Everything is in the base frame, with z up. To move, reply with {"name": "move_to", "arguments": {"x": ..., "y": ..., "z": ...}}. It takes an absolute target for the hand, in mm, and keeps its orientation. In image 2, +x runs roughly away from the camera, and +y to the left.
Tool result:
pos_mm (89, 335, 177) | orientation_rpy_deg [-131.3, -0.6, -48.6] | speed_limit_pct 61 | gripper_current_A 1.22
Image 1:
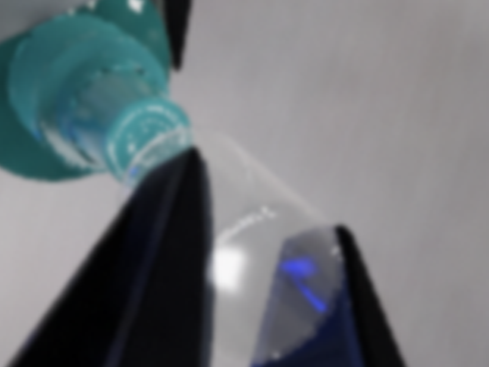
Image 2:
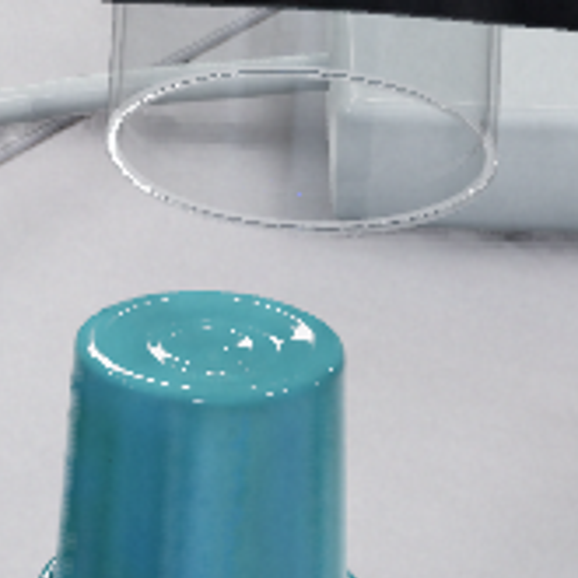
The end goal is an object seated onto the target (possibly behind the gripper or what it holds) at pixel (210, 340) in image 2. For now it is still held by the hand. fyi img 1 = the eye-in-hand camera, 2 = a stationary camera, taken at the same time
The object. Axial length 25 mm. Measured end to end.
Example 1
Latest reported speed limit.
61%

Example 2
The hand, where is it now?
(89, 335, 177)
